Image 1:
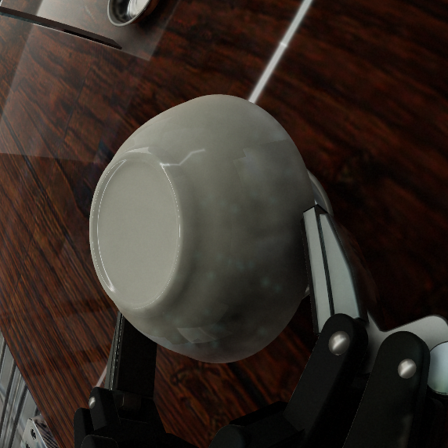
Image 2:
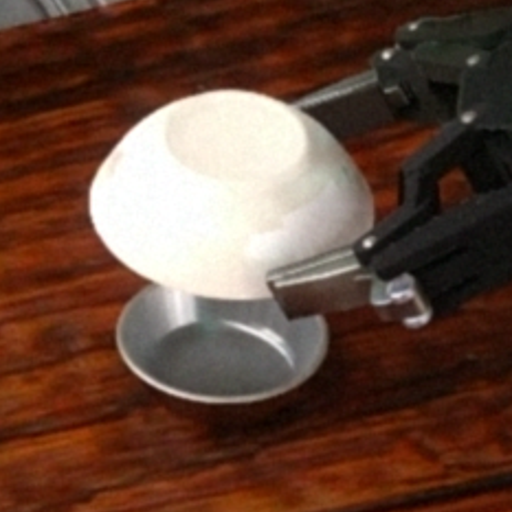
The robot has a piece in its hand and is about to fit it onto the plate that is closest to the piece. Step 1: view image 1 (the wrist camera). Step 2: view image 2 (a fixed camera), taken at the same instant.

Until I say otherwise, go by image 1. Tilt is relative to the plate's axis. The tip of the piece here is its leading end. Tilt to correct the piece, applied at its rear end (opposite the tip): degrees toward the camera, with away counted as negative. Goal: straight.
2.5°
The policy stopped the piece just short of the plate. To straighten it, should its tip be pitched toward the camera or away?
Its tip should be pitched away from the camera.
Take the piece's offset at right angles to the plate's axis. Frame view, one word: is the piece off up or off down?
up
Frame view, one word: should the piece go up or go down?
down
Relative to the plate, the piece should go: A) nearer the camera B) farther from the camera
B
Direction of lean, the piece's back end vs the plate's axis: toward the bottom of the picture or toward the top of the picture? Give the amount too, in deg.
down, 1.0°
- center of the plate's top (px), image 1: [262, 232]
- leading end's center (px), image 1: [198, 229]
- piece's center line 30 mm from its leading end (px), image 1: [134, 231]
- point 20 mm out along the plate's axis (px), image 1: [238, 232]
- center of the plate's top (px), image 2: [222, 332]
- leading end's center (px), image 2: [232, 207]
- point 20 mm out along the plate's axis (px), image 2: [224, 289]
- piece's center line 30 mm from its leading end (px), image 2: [233, 141]
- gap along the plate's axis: 52.9 mm
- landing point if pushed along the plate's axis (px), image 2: [228, 323]
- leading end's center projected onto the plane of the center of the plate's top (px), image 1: [271, 230]
